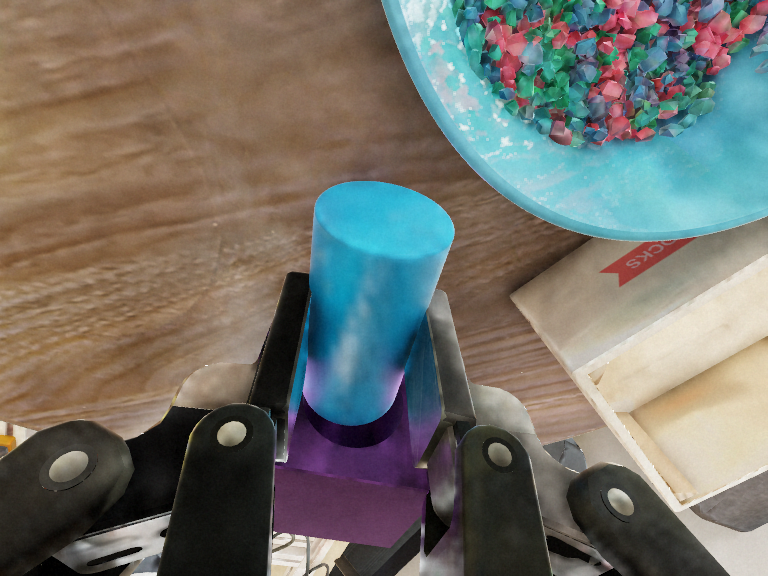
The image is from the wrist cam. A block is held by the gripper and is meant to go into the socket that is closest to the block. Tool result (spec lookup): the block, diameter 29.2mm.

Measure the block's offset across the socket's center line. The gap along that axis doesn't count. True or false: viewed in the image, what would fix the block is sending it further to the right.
True
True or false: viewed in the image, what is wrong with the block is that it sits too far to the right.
False
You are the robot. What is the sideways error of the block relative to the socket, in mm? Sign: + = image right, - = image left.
-3 mm
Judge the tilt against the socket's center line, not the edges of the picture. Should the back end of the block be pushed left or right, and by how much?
Right, 4°
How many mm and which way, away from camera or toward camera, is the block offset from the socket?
2 mm away from the camera.
